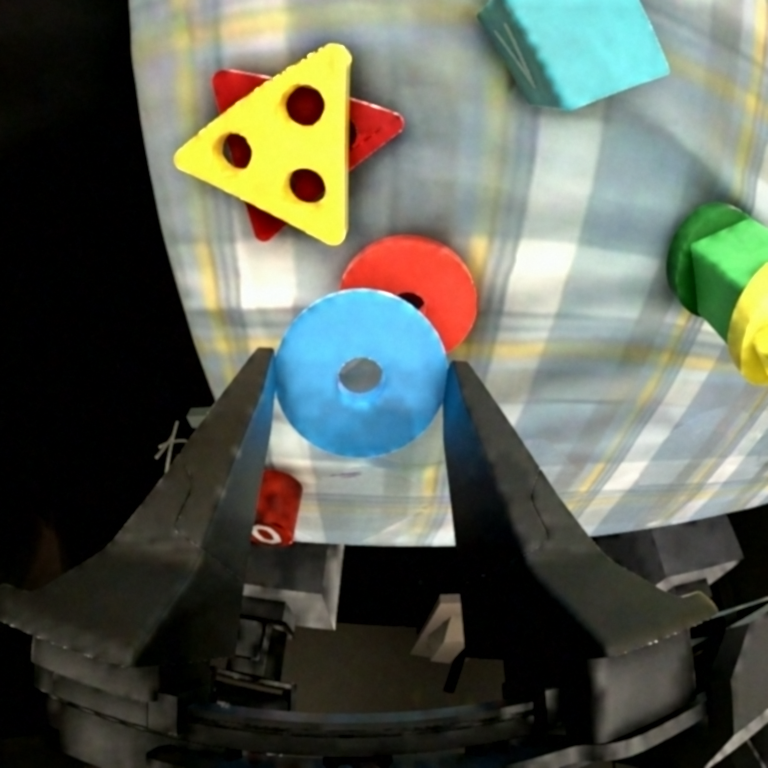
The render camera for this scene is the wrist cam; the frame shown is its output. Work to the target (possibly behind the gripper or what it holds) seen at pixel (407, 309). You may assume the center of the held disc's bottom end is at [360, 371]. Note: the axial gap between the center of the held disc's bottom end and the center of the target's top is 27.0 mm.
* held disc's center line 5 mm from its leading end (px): [360, 377]
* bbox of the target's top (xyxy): [337, 242, 477, 364]
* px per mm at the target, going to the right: 3.2
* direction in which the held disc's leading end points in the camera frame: [-0.09, -0.32, 0.94]
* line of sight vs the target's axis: 30°
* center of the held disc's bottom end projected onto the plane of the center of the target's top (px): [368, 318]

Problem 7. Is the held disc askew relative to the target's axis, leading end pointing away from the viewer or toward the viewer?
away

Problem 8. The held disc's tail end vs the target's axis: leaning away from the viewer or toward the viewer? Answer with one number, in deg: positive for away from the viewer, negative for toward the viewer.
-23

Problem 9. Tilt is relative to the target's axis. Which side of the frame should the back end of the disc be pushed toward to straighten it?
Left

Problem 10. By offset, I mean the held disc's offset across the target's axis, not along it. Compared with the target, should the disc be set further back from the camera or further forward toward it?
Further forward
